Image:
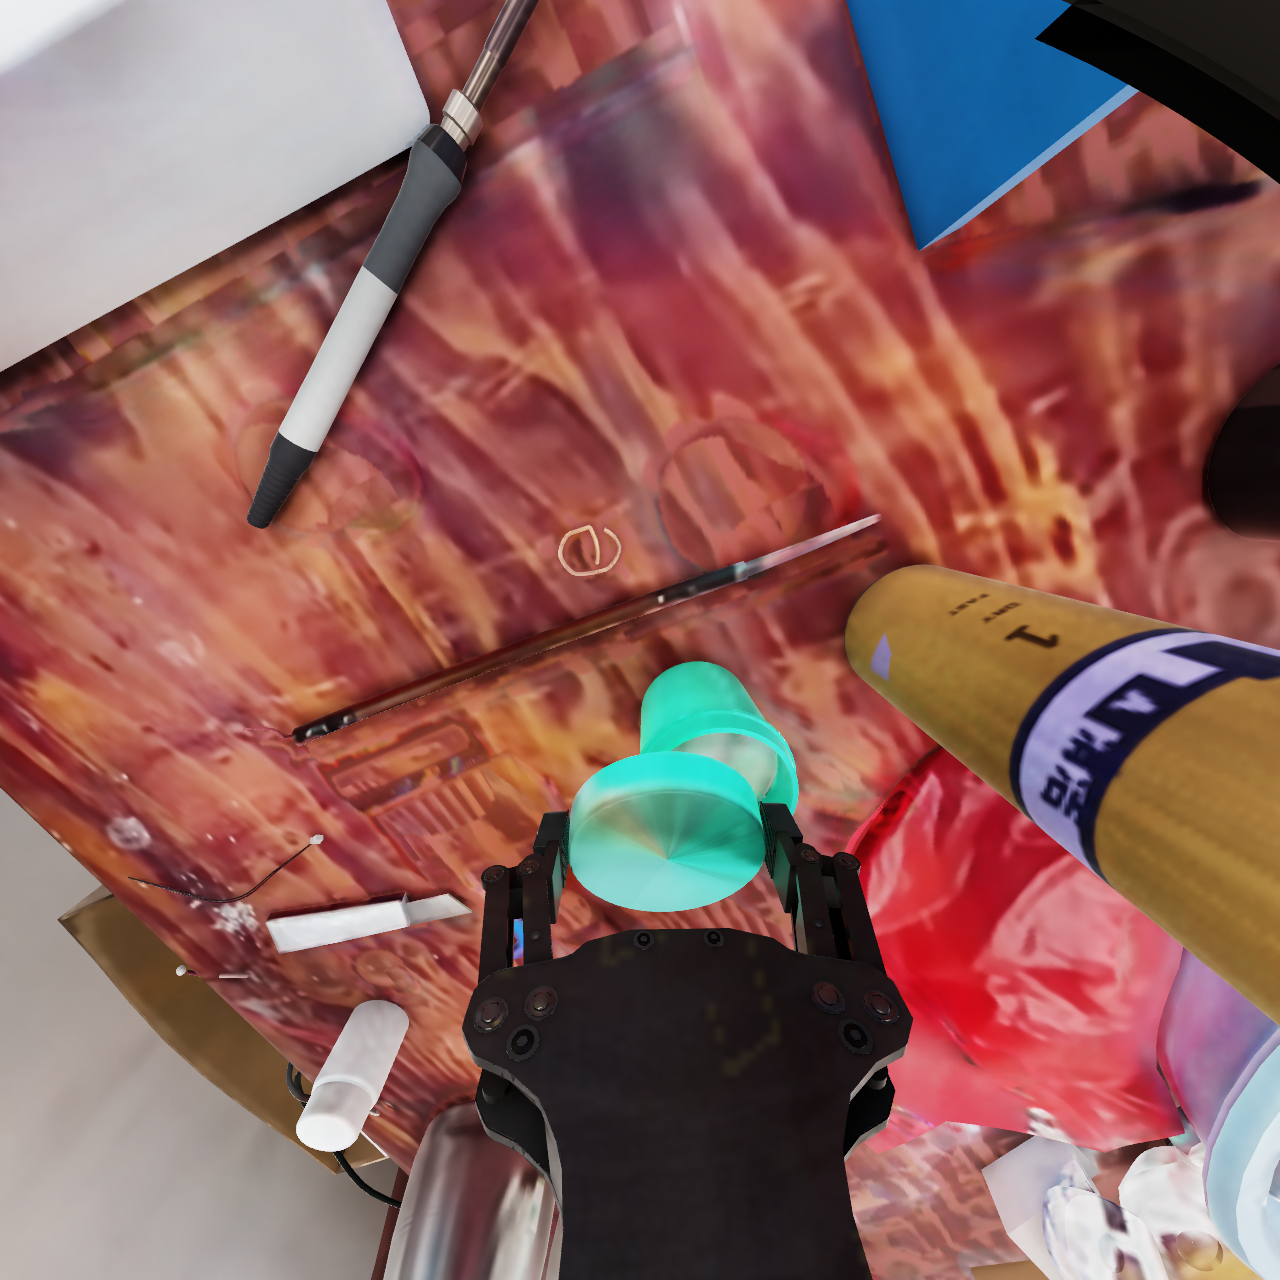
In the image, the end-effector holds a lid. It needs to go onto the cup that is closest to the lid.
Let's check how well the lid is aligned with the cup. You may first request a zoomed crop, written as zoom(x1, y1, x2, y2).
zoom(520, 610, 920, 1010)
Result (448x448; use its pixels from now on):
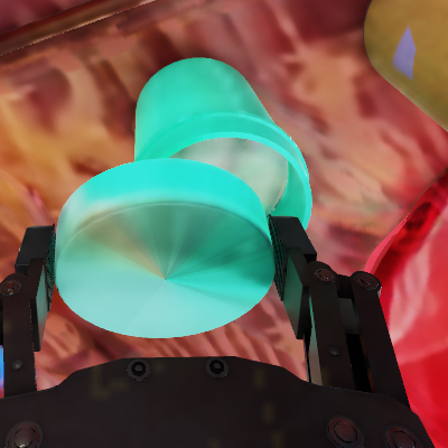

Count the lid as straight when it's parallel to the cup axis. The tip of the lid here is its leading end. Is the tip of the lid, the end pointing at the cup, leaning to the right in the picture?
Yes

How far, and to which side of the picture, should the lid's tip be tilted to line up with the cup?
2.2° to the left

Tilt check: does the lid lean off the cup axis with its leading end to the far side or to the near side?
near side

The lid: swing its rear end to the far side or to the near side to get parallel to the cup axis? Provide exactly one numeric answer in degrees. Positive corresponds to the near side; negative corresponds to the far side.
+13.3
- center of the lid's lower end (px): [161, 234]
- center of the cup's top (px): [223, 210]
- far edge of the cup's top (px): [235, 281]
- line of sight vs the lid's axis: 53.0 degrees
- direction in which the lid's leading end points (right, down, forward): [-0.02, -0.52, 0.85]
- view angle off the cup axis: 38.3 degrees
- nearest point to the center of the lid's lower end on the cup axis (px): [228, 229]
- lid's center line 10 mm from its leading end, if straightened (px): [163, 256]
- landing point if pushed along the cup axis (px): [159, 214]
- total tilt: 13.5 degrees
